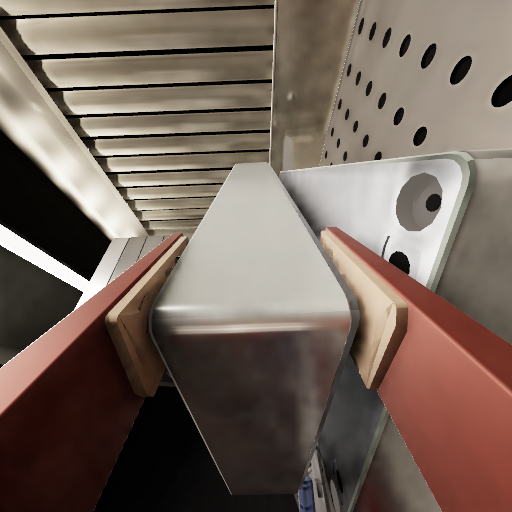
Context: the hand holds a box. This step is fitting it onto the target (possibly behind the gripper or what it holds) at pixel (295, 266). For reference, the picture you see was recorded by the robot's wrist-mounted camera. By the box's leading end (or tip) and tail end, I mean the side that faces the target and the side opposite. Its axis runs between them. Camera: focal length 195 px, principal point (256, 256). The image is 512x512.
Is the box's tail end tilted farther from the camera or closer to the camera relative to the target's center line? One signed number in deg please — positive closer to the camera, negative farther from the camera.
0

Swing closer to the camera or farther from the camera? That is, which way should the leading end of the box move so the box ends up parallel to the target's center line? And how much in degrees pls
0°

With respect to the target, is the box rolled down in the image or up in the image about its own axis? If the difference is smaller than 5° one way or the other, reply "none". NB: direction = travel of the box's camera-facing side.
down

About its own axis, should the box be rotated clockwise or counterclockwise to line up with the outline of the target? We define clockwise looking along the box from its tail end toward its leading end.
counterclockwise
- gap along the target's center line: 13.3 mm
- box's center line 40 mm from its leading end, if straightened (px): (237, 270)

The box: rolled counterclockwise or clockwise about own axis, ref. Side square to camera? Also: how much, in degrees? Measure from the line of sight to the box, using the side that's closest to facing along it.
clockwise, 36°
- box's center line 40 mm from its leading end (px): (237, 271)

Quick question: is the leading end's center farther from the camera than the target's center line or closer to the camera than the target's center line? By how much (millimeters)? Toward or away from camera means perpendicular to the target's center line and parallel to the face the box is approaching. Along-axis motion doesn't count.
Hard to tell from this view: somewhere between 3.0 mm closer and 17.0 mm farther. A closer look or another angle would help.
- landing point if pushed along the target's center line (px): (293, 268)
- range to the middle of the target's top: 17.9 cm
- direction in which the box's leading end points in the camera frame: [1.00, -0.05, -0.01]
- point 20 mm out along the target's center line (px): (272, 266)
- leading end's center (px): (279, 269)

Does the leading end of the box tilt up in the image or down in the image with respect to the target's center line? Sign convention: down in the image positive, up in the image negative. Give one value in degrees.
-1
